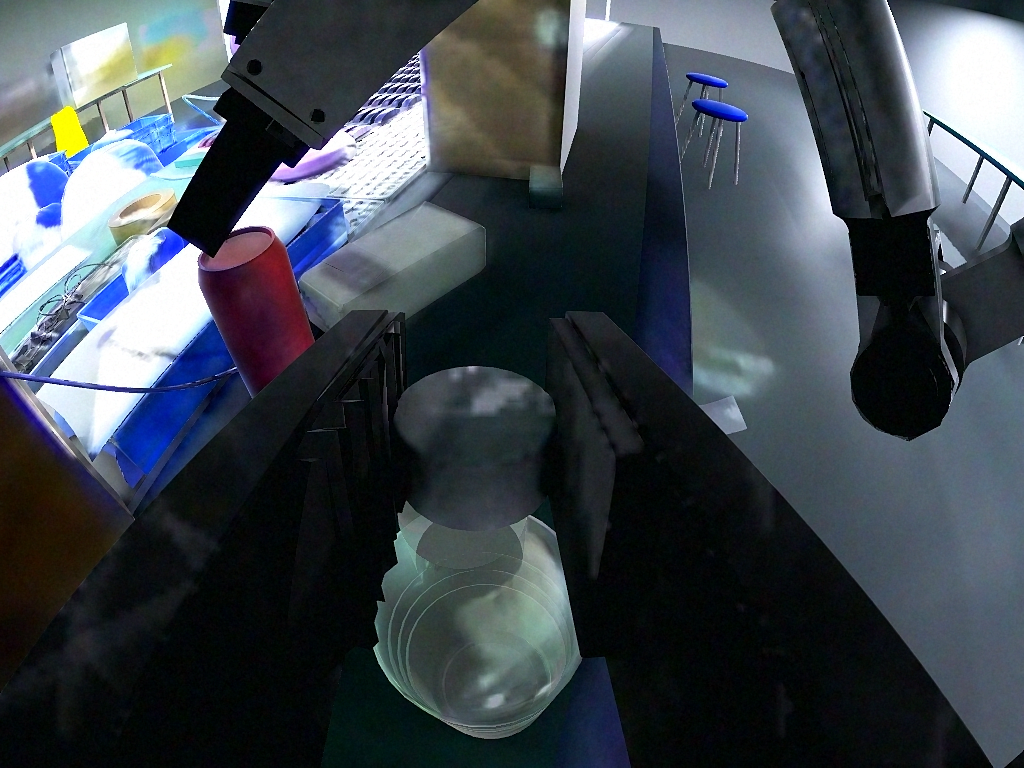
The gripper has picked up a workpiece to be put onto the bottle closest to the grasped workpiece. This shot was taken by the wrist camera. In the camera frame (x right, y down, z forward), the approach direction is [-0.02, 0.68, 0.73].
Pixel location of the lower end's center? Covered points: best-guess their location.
(475, 476)
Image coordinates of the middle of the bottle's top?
(461, 508)
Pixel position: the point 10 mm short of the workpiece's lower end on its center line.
(475, 428)
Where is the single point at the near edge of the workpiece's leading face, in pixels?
(484, 535)
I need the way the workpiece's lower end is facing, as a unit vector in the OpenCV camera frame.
[-0.04, 0.83, 0.55]
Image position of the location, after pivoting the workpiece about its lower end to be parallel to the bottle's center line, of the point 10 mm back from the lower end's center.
(472, 439)
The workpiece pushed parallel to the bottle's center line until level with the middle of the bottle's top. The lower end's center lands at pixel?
(476, 491)
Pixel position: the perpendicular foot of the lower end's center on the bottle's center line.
(459, 493)
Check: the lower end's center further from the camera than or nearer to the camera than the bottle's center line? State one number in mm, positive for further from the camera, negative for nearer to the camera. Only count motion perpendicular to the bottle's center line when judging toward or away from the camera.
3.0
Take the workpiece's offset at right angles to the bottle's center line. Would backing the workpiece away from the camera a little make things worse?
Yes
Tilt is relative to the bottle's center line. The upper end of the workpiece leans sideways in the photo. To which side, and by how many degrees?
Right, 3°
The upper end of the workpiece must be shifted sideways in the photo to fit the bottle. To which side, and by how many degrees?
Left, 3°
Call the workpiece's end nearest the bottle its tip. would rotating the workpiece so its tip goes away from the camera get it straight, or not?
yes
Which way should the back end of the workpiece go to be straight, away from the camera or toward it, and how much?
Toward the camera, 13 degrees.
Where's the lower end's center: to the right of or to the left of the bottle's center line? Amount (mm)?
right, 2.9 mm
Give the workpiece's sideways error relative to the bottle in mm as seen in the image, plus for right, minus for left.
+2.9 mm
